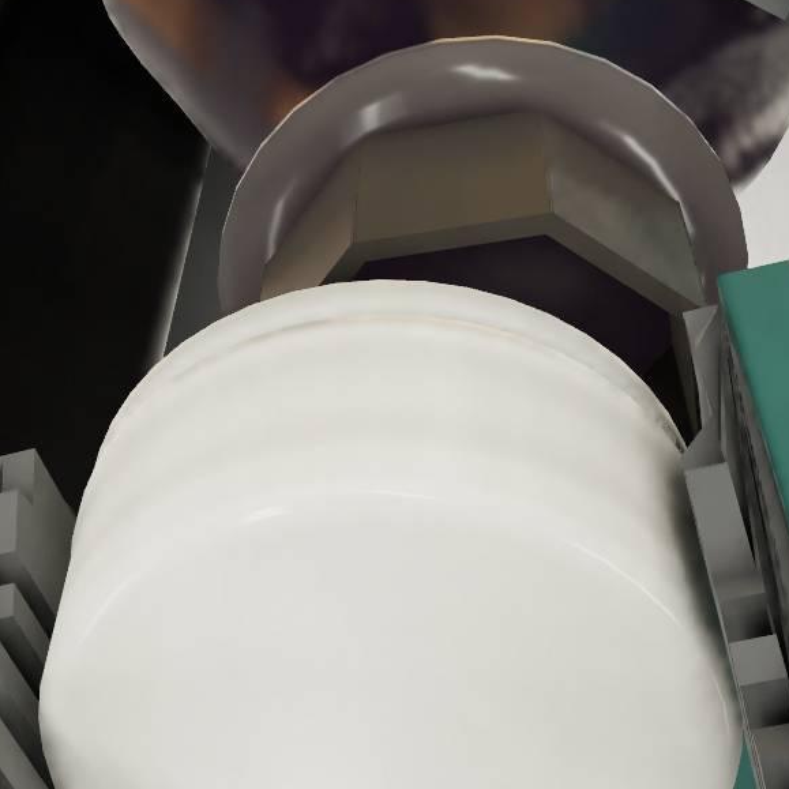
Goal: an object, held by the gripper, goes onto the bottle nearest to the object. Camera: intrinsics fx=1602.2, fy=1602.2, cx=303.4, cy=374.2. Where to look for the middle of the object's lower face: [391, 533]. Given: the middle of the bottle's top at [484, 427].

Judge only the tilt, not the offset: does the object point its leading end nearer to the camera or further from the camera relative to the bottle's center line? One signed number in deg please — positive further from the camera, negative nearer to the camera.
-1

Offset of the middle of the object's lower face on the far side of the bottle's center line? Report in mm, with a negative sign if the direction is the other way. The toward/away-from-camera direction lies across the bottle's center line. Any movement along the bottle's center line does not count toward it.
1.4

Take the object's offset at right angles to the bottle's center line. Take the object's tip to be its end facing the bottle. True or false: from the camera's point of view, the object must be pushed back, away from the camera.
False

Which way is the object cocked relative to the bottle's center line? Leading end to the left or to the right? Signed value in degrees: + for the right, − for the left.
1
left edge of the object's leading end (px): [94, 538]
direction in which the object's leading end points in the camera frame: [0.06, -0.57, 0.82]

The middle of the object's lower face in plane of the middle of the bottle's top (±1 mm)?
no
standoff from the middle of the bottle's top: 8.9 mm
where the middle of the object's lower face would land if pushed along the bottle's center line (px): [392, 447]
